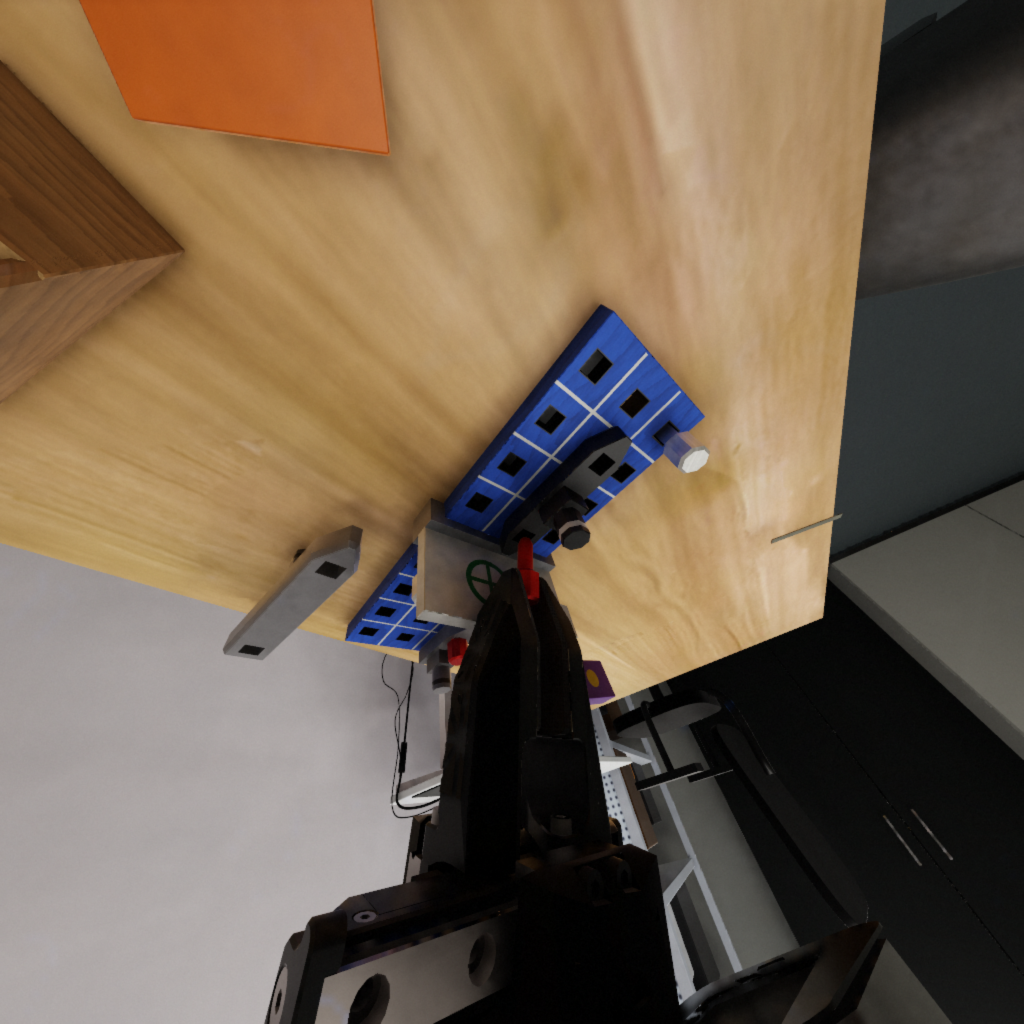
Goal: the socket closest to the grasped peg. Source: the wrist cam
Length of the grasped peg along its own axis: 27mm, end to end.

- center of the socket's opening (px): (523,537)
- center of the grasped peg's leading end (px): (525,539)
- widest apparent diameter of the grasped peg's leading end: 12 px
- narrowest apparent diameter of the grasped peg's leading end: 6 px
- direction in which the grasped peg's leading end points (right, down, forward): [0.03, -0.84, 0.54]
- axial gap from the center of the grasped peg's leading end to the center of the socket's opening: 1.6 mm
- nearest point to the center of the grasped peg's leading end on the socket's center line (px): (524,539)
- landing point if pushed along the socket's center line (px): (524,536)

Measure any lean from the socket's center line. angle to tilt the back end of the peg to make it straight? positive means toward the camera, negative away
+11.6°

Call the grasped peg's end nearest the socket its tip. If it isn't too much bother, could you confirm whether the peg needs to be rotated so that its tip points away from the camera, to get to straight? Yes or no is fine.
Yes

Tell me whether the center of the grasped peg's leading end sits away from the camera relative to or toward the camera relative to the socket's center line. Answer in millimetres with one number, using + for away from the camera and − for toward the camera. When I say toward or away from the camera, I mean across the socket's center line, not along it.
-0.4

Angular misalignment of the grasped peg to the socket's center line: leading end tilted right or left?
right

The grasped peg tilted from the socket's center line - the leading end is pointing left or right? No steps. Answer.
right
